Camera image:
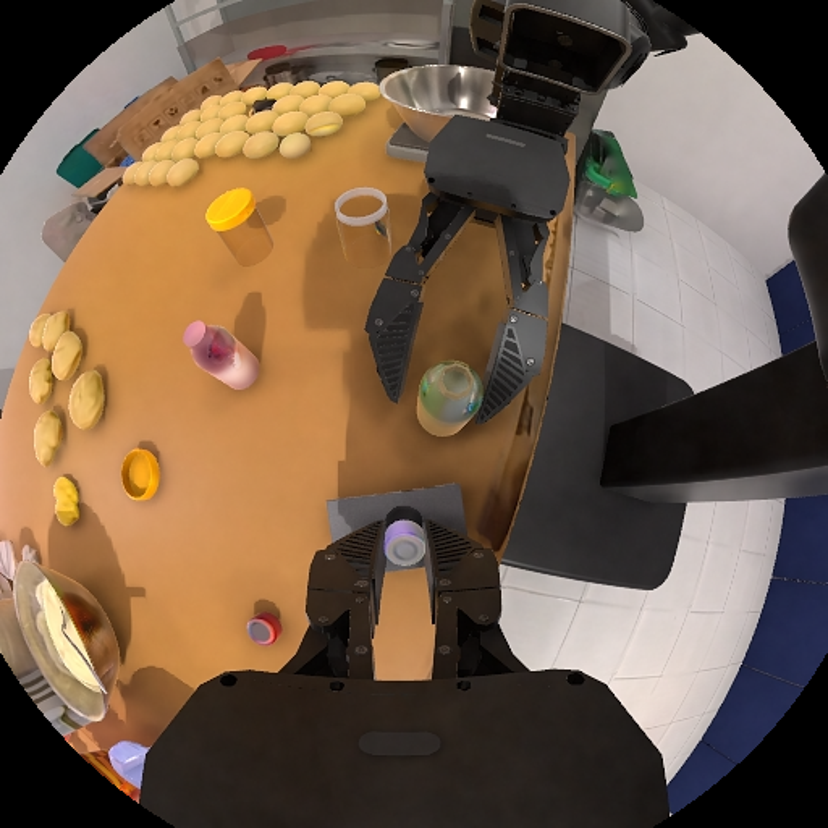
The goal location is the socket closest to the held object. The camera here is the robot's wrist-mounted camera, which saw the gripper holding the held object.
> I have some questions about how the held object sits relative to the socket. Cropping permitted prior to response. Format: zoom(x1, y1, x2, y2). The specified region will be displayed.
zoom(320, 440, 490, 610)
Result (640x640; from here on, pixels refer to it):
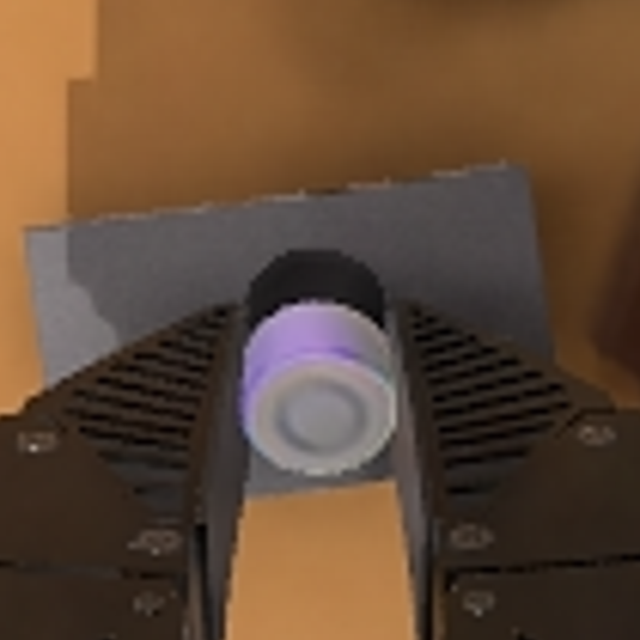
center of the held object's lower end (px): [317, 362]
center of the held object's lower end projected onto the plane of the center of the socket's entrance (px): [318, 357]
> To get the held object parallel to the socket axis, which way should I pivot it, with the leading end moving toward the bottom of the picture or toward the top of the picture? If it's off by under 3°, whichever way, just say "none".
down
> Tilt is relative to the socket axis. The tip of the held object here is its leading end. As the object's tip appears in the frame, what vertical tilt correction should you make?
Tip tilted down
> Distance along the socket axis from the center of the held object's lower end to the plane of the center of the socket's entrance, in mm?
Can't tell exactly from nearly end-on: about 0 to 14 mm. A look from the side would settle it.
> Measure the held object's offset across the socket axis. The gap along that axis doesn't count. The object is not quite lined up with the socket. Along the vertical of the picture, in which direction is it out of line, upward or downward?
Downward
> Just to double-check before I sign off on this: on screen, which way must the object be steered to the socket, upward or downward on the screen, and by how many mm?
Upward, 5.9 mm
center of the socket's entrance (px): [315, 321]
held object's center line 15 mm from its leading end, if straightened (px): [316, 377]
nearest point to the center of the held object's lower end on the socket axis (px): [315, 325]
